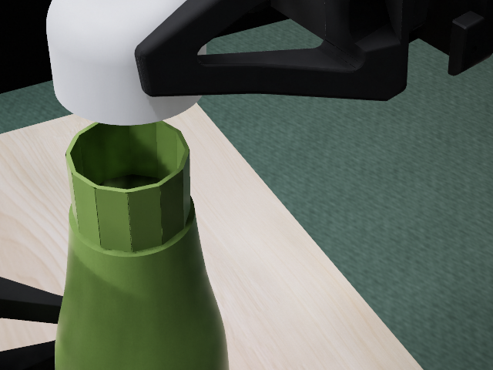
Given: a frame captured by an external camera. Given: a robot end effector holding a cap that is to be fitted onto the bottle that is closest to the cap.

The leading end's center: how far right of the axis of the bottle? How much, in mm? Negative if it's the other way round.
2.0
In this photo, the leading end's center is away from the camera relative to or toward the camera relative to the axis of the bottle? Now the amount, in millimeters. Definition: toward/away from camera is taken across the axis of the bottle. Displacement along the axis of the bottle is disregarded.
away, 1.0 mm
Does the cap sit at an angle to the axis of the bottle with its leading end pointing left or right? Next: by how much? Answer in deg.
right, 1°
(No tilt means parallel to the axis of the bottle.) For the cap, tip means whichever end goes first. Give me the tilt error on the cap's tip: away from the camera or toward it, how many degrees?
Toward the camera, 3°
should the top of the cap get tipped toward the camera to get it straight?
yes
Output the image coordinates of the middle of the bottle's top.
[127, 150]
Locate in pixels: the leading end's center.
[131, 82]
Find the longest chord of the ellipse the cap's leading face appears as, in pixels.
152 px
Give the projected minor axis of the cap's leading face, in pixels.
79 px
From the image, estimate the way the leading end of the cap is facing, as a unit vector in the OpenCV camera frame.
[-0.02, 0.78, 0.62]
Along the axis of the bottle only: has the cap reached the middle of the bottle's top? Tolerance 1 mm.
no
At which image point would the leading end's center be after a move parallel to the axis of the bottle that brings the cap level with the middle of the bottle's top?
[134, 148]
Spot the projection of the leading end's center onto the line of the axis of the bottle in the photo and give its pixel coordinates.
[123, 85]
